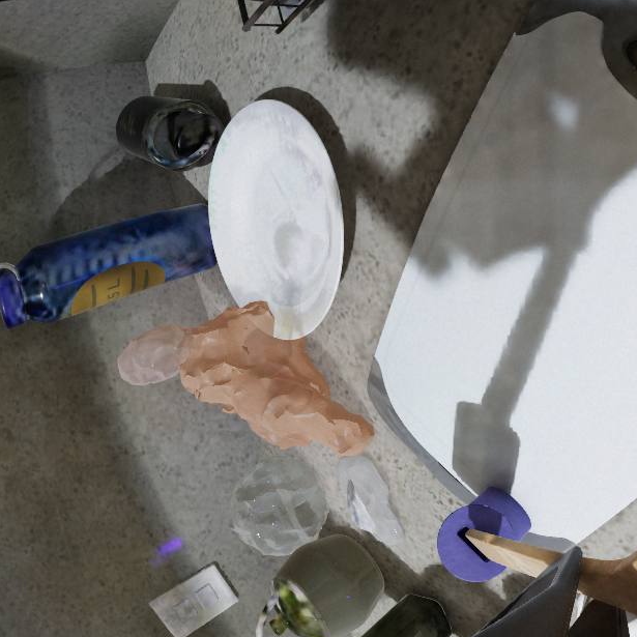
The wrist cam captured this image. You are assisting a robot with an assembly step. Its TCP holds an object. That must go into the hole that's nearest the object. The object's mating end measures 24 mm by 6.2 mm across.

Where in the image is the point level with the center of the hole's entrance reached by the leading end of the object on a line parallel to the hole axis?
(479, 544)

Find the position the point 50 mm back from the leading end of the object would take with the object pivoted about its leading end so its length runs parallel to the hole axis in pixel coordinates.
(483, 542)

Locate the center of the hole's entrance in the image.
(476, 543)

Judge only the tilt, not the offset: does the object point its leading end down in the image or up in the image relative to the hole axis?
Up

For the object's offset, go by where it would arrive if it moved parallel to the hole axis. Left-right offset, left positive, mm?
-1.9 mm

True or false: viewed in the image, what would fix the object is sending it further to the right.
False

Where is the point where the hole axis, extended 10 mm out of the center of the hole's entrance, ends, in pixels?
(476, 542)

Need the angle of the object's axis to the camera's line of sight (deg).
13°

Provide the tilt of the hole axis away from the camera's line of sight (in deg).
2°

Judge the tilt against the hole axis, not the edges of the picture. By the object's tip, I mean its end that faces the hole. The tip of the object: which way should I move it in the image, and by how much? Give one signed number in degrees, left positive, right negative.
-10°

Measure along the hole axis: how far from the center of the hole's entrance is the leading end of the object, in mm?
Hard to tell when looking along the axis: roughly 0 to 28 mm. A side view would settle it.

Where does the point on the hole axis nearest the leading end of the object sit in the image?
(476, 543)

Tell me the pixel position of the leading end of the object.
(479, 544)
